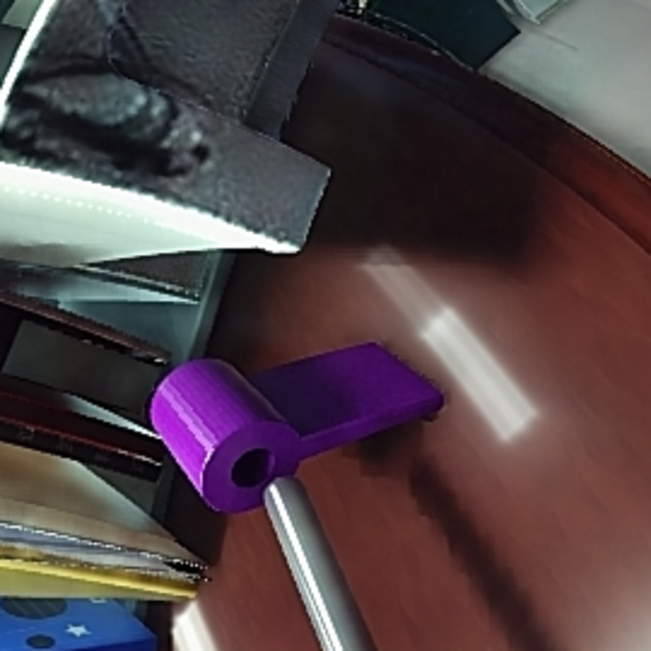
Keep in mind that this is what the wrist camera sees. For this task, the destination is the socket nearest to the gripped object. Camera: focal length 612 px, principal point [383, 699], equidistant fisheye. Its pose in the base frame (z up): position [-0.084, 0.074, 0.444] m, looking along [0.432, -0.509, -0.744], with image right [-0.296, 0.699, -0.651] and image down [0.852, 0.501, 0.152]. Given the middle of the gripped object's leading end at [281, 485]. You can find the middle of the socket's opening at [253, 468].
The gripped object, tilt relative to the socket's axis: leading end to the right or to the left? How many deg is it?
right, 13°
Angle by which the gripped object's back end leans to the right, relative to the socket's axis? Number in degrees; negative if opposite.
-13
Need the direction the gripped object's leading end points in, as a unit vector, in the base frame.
[-0.50, -0.86, -0.11]
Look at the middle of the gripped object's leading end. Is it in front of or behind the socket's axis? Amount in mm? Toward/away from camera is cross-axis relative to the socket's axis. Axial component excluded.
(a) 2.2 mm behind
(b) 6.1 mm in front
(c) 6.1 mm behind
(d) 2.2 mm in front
c
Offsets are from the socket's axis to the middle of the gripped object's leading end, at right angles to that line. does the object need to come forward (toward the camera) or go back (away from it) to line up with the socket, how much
forward, 6.1 mm
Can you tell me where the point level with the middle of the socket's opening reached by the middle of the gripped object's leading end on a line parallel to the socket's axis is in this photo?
[272, 475]
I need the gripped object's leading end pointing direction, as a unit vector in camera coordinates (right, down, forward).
[-0.38, -0.88, 0.30]
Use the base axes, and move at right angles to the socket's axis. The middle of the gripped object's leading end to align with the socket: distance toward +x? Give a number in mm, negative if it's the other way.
-1.1
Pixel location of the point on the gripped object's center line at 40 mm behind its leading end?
[341, 627]
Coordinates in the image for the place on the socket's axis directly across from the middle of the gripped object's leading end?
[261, 478]
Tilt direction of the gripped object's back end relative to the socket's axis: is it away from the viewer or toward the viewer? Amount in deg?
away, 1°
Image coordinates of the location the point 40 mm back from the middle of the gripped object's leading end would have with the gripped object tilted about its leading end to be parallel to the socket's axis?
[378, 601]
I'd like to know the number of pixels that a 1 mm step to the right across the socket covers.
4.4
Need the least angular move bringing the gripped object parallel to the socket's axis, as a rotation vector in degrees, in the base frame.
[-6, 2, 12]
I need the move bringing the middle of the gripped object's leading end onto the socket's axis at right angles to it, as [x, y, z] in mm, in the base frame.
[-1.1, 0.4, 6.4]
